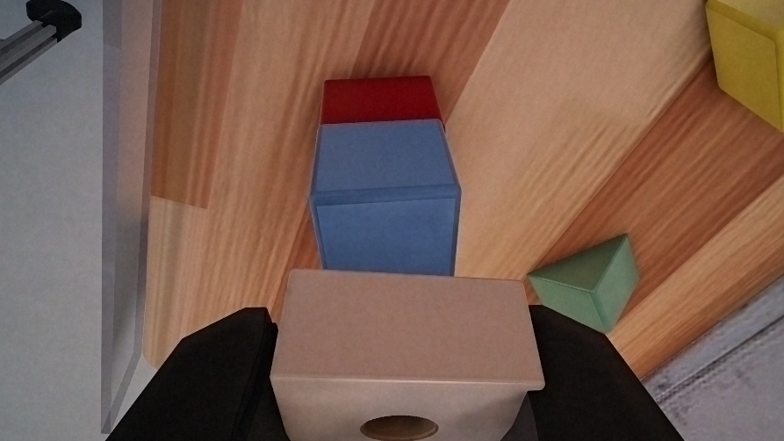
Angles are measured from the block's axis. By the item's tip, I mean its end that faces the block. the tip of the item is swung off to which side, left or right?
right
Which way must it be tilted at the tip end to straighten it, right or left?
left
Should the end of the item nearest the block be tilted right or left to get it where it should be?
left
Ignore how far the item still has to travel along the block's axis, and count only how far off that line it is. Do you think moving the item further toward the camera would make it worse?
Yes
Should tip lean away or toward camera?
away
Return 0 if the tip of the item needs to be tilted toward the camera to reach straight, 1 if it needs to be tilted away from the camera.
1
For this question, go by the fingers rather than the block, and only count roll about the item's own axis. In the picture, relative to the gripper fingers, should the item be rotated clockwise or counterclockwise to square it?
It should be rotated counterclockwise.
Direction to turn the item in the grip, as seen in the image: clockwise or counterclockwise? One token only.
counterclockwise
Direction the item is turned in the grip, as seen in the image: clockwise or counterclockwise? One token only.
clockwise
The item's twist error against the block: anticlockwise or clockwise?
The twist error is clockwise.
